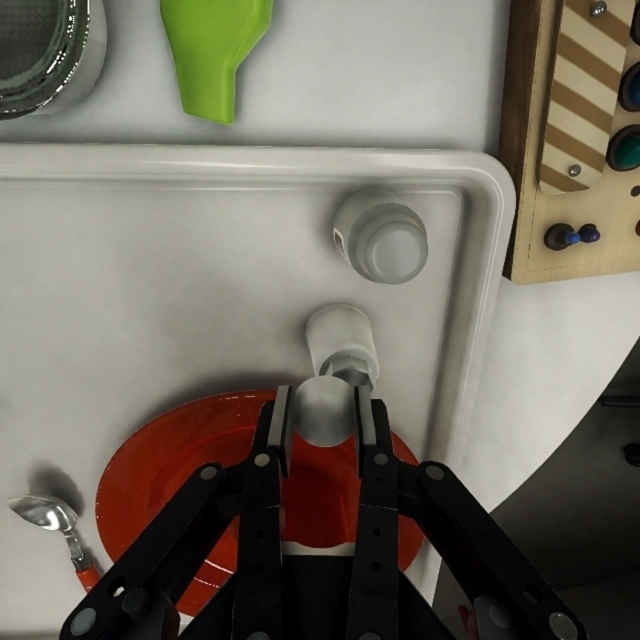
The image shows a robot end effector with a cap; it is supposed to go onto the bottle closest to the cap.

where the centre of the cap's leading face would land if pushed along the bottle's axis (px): (324,391)
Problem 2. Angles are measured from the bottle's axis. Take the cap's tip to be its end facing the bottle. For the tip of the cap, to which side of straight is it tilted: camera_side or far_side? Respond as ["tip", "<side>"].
["tip", "far_side"]
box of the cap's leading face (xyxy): [292, 375, 358, 431]
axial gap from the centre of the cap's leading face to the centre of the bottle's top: 11 mm
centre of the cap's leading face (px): (325,404)
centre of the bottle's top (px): (351,388)
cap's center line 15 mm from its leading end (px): (324,423)
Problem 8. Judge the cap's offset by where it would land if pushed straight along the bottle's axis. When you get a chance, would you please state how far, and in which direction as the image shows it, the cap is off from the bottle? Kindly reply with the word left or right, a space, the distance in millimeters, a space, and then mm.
left 14 mm
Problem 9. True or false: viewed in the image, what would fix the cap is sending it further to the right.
True
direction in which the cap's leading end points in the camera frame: [0.04, -0.35, 0.93]
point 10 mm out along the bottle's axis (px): (353,399)
